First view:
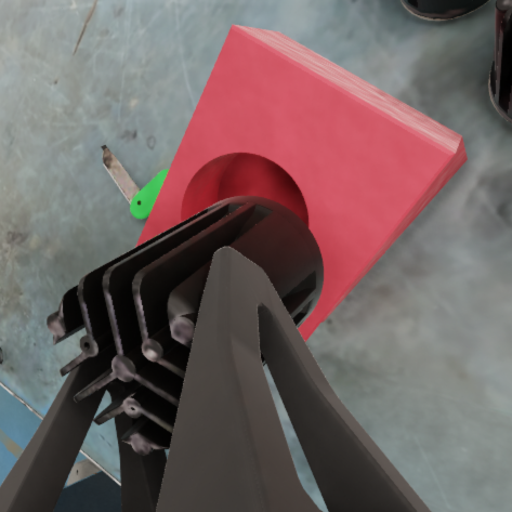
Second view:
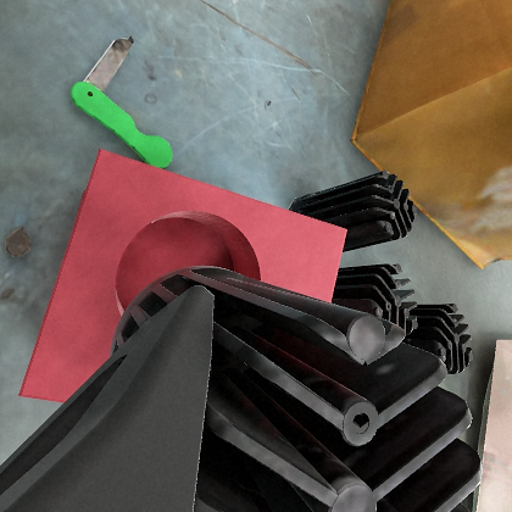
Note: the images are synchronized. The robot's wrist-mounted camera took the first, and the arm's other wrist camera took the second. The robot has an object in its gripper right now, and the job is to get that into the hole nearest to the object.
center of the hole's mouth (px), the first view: (240, 223)
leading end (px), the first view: (249, 269)
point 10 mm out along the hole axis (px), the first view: (230, 229)
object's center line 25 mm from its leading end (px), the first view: (218, 294)
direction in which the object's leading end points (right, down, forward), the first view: [0.50, -0.35, 0.79]
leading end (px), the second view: (200, 352)
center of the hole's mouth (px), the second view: (192, 283)
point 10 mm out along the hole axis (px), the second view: (197, 285)
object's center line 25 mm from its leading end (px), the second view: (225, 378)
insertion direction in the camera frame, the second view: [-0.31, 0.06, 0.95]
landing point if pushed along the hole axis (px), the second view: (183, 330)
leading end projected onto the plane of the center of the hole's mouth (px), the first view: (278, 244)

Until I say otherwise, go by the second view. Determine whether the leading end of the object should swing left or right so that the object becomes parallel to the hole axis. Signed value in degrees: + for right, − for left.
2

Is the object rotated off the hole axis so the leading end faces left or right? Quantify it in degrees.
2 degrees left

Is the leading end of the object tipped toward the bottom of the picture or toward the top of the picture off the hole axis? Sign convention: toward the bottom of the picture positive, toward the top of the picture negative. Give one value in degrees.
0

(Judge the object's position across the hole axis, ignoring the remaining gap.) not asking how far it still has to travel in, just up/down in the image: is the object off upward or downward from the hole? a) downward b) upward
a
